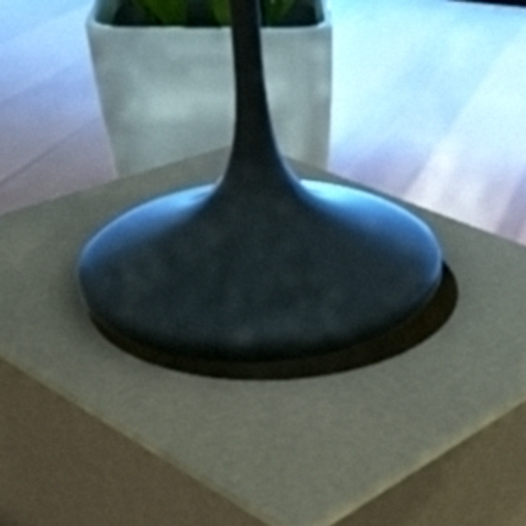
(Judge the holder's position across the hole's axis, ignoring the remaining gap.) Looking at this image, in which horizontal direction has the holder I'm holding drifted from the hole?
To the left.
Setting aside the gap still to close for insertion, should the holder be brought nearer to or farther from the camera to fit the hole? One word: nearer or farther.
nearer
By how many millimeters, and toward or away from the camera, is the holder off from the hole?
4.3 mm away from the camera.
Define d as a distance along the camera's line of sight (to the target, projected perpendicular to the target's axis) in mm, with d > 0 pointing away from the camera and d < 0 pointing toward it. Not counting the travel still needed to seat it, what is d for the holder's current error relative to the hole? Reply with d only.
4.3
